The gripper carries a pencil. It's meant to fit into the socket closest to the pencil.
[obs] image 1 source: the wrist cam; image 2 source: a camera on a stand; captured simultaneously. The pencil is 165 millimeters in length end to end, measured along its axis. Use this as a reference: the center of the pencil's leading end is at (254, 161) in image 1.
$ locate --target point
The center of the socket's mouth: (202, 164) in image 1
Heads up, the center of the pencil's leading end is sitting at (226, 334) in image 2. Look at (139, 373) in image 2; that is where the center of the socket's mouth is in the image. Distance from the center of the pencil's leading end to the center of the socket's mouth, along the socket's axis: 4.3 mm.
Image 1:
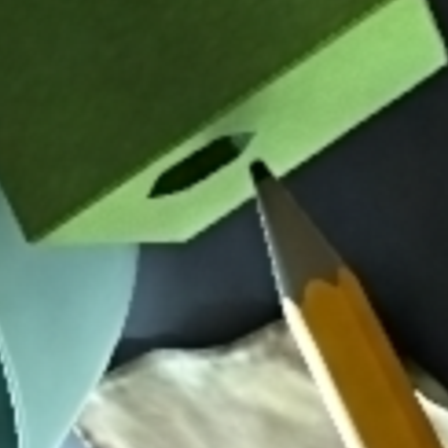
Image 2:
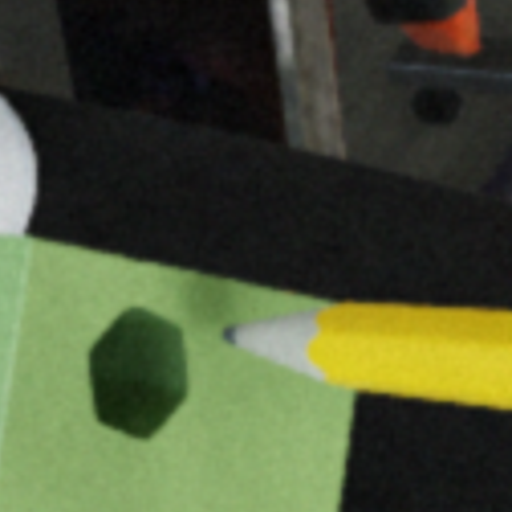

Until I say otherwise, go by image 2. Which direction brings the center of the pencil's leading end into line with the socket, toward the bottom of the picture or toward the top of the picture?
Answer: Down
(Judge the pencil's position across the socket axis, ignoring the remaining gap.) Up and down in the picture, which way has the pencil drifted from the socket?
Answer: Up
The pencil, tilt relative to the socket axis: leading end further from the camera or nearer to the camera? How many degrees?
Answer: Further, 3.7°
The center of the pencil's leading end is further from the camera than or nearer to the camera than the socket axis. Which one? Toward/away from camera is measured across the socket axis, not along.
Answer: Further
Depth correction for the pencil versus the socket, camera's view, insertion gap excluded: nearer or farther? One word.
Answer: nearer
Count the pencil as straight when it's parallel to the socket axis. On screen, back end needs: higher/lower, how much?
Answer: Lower, 2.0°
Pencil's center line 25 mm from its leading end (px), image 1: (367, 391)
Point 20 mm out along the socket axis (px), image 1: (293, 325)
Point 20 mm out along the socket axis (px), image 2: (302, 403)
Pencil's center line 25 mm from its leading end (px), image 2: (445, 354)
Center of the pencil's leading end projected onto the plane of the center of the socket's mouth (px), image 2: (194, 329)
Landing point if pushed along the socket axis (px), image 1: (234, 127)
